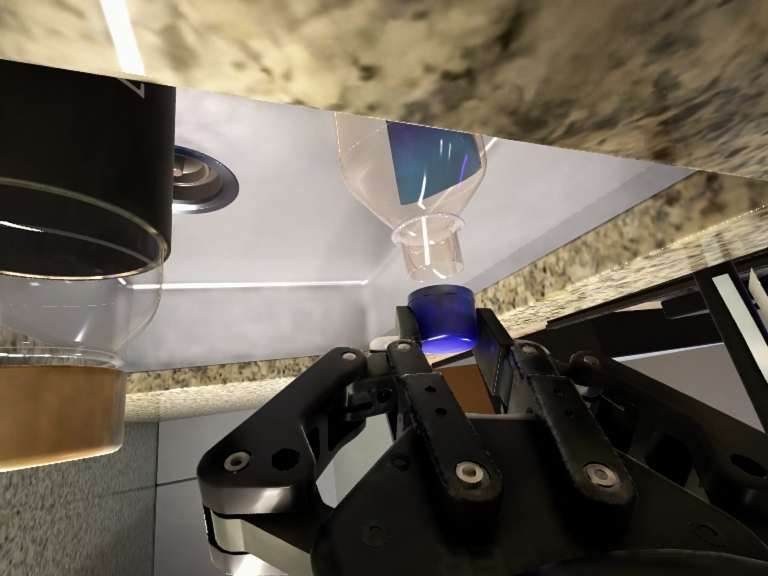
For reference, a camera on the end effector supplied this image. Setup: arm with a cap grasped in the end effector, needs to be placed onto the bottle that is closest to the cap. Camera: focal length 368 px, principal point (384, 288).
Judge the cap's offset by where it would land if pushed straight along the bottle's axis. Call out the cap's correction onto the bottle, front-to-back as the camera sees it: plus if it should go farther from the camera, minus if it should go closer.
-12.9 mm

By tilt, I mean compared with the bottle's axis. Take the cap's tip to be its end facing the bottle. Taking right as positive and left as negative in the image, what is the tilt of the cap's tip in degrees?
6°

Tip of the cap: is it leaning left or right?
Right.

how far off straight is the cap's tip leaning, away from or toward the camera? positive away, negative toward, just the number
+7°

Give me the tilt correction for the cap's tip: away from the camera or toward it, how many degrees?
Toward the camera, 7°
